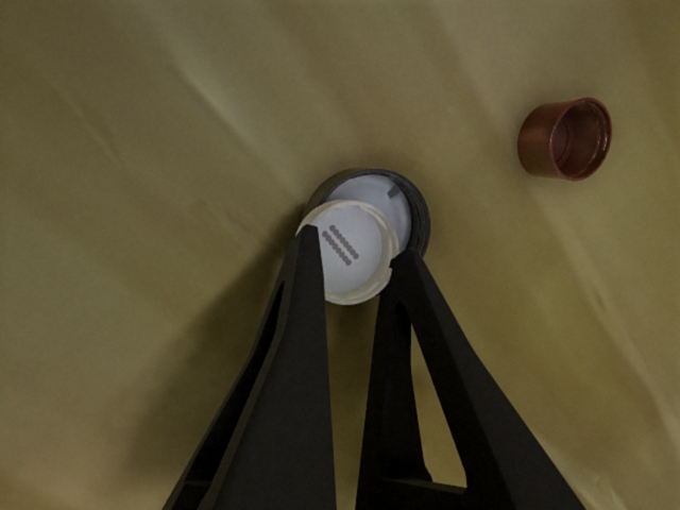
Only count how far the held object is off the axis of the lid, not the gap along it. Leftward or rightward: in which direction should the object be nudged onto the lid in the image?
Rightward

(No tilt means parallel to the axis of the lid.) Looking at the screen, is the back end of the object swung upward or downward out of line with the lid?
upward

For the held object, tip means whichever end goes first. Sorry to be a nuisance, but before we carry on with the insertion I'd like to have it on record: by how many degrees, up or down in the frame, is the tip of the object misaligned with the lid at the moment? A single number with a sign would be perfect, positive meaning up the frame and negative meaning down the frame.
-5°

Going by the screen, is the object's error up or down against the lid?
The error is down on the screen.

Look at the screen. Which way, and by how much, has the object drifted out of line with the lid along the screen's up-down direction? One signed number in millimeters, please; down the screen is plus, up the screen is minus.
+2 mm

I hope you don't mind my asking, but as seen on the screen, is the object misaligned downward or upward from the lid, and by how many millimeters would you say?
Downward, 2 mm
